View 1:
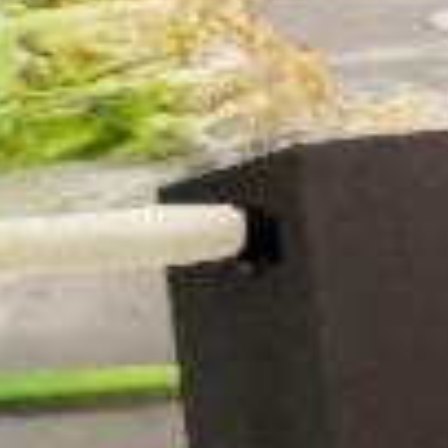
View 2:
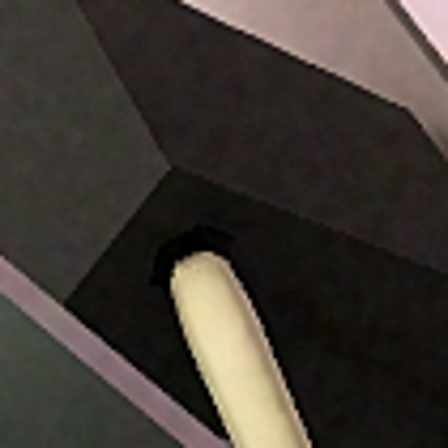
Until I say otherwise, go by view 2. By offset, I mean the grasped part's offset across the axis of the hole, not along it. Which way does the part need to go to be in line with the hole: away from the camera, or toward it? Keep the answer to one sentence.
It needs to go away from the camera.
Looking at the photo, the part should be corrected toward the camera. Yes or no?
No
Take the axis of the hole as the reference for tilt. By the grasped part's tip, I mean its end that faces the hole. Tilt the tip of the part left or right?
Left
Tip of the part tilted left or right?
Right
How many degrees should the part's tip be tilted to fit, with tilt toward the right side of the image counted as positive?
-4°
